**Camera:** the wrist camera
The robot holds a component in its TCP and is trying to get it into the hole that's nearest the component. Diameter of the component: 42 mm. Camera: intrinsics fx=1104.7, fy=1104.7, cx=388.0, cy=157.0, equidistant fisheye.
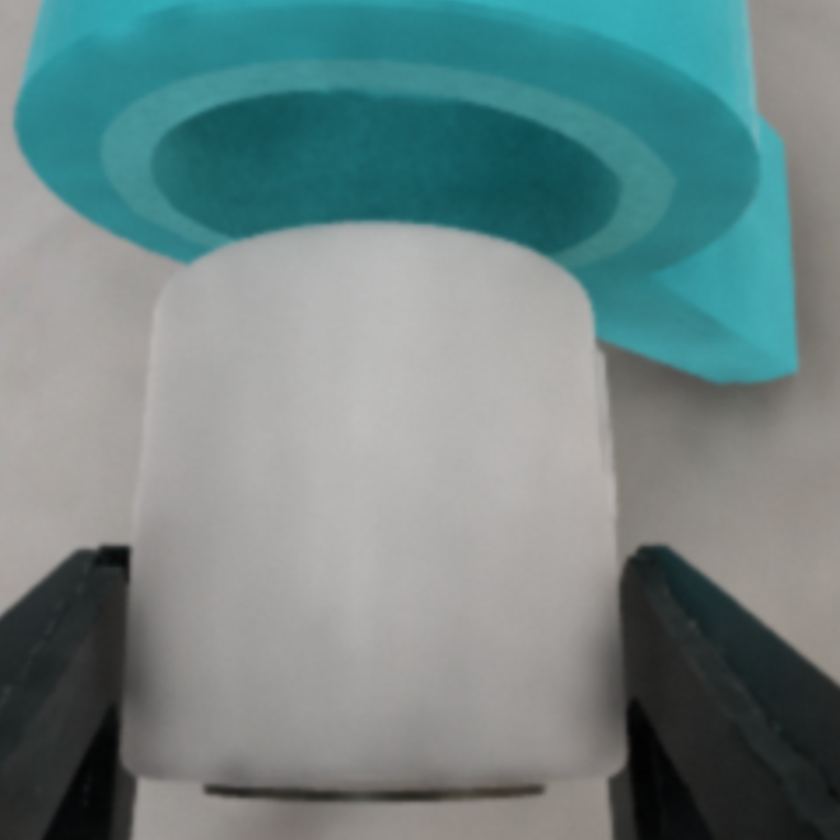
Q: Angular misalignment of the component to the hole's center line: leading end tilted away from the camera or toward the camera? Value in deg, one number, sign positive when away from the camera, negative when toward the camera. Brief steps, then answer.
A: If it were straight, the component would be seen about 75° from end-on
It's seen about 67° from end-on
Its rear end leans 75 - 67 = 8° toward the camera, so its leading end points away from the camera
Answer: 8
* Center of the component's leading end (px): (373, 320)
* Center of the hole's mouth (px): (383, 198)
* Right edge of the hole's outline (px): (615, 215)
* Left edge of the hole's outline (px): (150, 179)
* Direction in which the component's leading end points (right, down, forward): [0.00, -0.85, 0.53]
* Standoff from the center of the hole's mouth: 11.6 mm
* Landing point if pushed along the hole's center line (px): (382, 207)
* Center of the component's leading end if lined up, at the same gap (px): (374, 313)
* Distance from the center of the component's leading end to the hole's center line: 2.5 mm
